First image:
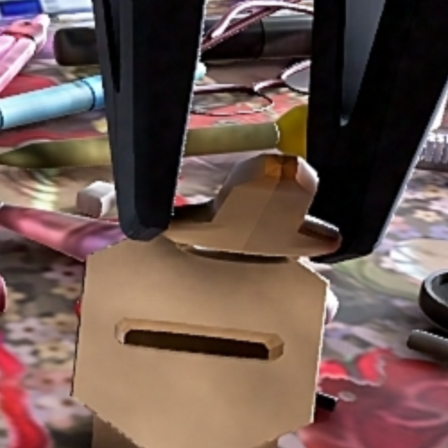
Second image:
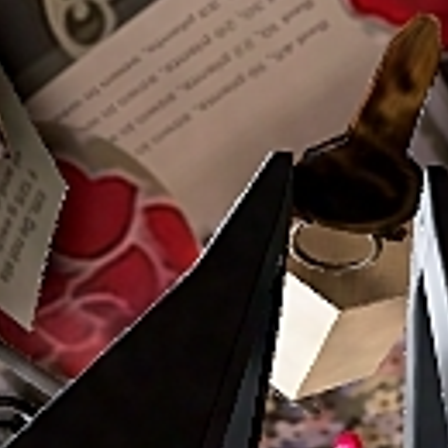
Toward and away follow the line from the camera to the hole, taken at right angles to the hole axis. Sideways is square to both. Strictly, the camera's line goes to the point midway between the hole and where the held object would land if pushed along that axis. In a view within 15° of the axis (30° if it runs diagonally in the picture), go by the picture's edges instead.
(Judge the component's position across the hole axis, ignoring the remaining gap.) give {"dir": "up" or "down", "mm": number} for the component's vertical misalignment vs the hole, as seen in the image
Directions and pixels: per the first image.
{"dir": "up", "mm": 10.8}
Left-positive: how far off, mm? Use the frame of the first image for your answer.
-4.7 mm
